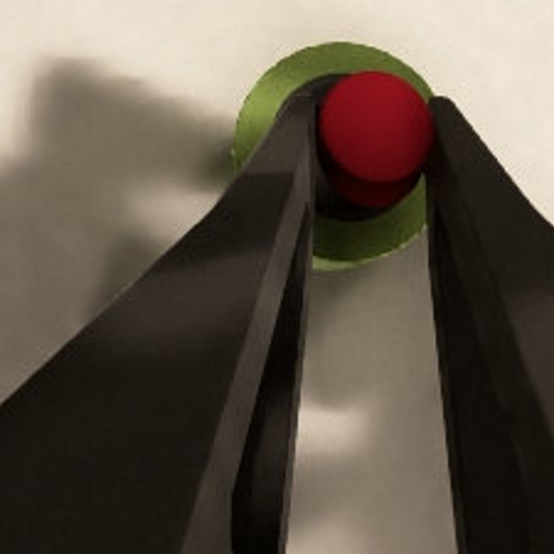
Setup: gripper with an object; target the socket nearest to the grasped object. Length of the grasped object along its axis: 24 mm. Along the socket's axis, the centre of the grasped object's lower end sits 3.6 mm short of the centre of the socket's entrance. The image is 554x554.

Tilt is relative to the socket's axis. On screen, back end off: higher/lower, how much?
Lower, 4°
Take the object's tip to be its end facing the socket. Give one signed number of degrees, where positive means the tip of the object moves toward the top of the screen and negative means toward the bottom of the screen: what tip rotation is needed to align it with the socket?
-4
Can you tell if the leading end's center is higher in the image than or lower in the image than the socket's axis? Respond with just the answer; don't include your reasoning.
Lower
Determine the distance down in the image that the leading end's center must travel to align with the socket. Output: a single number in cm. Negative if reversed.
-0.11
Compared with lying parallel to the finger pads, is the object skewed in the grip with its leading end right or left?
Left
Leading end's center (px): (370, 149)
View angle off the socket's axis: 13°
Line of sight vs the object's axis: 9°
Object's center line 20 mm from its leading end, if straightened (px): (392, 120)
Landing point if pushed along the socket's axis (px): (367, 153)
